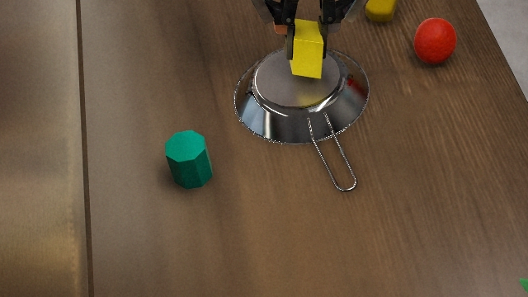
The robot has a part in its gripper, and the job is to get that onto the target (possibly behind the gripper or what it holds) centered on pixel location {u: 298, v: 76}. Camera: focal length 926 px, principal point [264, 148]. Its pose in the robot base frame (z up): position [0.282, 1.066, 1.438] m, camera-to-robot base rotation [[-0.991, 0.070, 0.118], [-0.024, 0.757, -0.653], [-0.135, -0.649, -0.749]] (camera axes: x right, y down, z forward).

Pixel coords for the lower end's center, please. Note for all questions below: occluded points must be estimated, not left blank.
[304, 65]
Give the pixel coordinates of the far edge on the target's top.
[293, 44]
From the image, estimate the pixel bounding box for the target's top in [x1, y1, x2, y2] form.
[252, 44, 344, 110]
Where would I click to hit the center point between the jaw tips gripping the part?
[304, 54]
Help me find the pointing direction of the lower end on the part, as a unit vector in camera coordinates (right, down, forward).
[-0.03, 0.79, 0.62]
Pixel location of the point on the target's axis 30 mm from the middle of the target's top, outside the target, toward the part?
[295, 54]
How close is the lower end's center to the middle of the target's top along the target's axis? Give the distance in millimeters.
10.3 mm
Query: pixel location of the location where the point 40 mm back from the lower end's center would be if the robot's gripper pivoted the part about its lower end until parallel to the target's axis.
[299, 35]
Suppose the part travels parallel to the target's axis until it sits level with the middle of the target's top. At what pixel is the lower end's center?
[305, 73]
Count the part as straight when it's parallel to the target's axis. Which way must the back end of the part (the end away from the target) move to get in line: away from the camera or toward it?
Toward it
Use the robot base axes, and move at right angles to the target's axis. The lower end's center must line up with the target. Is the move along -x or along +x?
+x
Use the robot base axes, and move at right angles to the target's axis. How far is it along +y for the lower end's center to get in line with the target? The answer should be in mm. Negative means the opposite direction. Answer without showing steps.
3.2
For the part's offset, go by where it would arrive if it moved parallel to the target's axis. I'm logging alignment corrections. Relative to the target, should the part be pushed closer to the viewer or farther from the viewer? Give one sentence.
It should be pushed closer to the viewer.
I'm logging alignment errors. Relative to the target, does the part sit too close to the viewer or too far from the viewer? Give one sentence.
It sits too far from the viewer.
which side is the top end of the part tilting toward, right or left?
right
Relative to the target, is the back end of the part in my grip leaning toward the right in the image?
Yes
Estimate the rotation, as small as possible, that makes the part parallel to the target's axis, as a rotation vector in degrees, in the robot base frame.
[-11, 9, 0]
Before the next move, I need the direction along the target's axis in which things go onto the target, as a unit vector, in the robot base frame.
[0.00, 0.00, -1.00]
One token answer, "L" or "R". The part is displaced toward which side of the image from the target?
R
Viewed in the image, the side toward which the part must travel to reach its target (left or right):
Left
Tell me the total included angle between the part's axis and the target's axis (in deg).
14 deg
